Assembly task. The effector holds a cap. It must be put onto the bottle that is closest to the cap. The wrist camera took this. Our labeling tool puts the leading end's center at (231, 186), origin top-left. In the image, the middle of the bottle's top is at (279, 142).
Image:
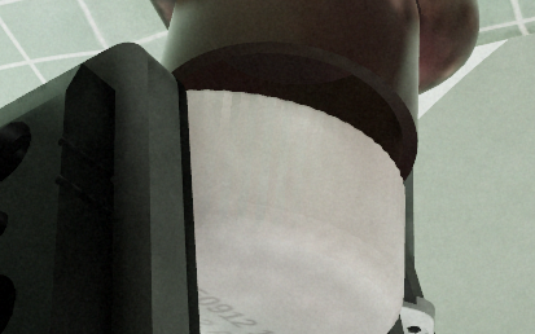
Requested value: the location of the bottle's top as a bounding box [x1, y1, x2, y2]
[145, 42, 415, 224]
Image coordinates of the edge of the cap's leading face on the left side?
(60, 167)
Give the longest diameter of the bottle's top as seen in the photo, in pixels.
272 px
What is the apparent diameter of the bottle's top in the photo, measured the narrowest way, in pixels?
181 px
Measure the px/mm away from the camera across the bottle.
5.2
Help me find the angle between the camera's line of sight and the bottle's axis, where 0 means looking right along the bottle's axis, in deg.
49 degrees
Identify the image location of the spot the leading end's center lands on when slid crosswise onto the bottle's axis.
(273, 189)
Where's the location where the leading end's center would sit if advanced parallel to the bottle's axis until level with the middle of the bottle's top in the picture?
(238, 140)
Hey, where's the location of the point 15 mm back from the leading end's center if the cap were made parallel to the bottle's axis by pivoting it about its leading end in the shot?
(213, 293)
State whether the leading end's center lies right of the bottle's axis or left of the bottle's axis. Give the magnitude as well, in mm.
left, 5.1 mm
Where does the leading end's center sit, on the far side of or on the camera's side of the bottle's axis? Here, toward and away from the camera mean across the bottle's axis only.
far side
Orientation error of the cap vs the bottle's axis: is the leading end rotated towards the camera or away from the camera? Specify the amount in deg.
towards, 9 degrees
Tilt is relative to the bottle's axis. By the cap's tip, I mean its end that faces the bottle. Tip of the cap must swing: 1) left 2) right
2
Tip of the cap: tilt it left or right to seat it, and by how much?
Right by 2°
